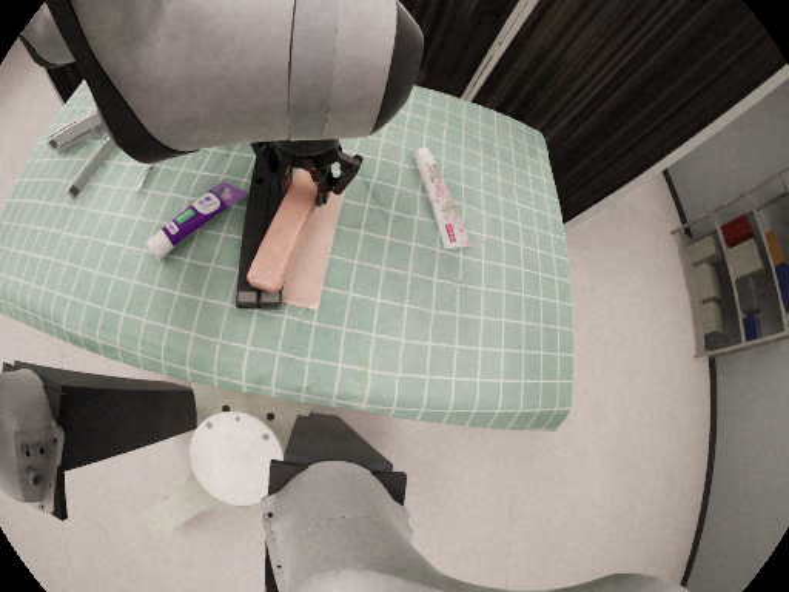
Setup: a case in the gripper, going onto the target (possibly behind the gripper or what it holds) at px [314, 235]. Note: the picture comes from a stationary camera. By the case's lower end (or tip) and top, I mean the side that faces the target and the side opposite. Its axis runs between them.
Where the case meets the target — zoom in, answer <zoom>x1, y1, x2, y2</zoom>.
<zoom>140, 60, 400, 320</zoom>
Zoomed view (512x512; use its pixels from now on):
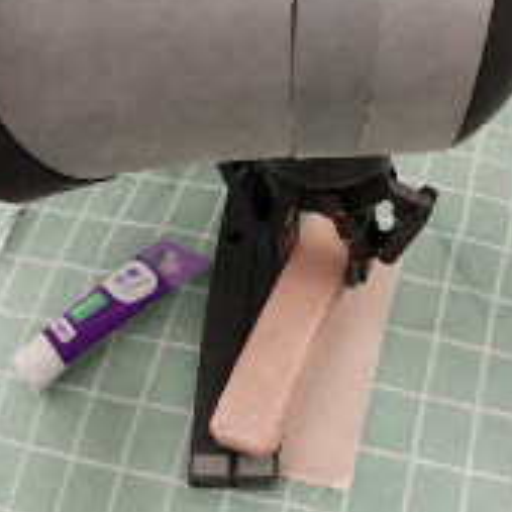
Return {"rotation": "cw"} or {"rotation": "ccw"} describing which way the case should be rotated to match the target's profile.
{"rotation": "ccw"}
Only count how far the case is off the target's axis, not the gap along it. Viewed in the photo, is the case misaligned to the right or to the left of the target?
Left
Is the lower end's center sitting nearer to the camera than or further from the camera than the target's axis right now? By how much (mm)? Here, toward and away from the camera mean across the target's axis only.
Hard to tell from this view: probably between 2.0 mm further and 13.0 mm further. I'd look again from closer, or from another side.
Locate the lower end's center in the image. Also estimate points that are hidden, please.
(296, 321)
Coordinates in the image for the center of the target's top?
(342, 344)
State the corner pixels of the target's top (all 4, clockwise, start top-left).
(341, 225), (404, 238), (349, 492), (272, 477)
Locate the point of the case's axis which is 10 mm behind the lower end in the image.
(295, 314)
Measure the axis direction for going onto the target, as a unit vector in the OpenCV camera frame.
[-0.27, 0.28, 0.92]
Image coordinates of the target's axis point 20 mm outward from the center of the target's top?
(343, 331)
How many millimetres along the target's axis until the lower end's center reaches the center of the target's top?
Unclear from this far: roughly 0 to 37 mm. A closer look would help.
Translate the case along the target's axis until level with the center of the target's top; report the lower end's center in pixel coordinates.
(297, 332)
